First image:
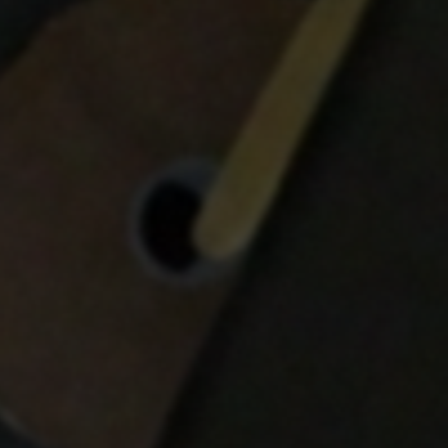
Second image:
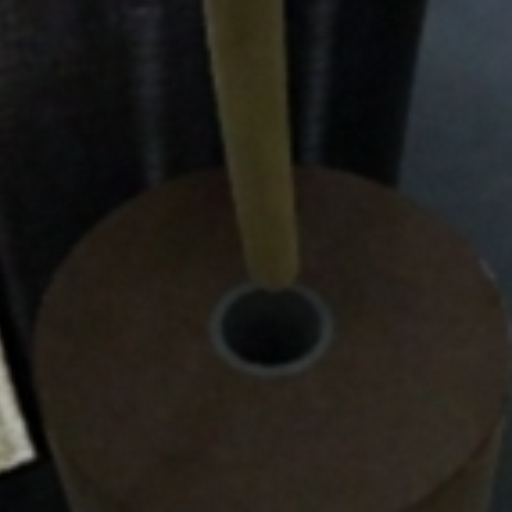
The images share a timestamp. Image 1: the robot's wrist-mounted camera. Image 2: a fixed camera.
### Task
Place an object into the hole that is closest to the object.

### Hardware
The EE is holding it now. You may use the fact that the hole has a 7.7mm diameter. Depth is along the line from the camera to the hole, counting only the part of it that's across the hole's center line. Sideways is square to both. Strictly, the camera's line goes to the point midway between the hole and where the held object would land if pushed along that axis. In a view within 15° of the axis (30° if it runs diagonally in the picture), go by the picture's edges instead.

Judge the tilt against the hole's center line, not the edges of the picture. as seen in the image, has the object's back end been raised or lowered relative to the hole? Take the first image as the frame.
it's been raised.
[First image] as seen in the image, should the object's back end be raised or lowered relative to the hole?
it should be lowered.
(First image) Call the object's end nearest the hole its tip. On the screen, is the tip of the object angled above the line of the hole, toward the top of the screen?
No
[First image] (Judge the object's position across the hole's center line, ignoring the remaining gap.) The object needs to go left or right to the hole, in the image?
Left
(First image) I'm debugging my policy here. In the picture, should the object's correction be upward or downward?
Upward
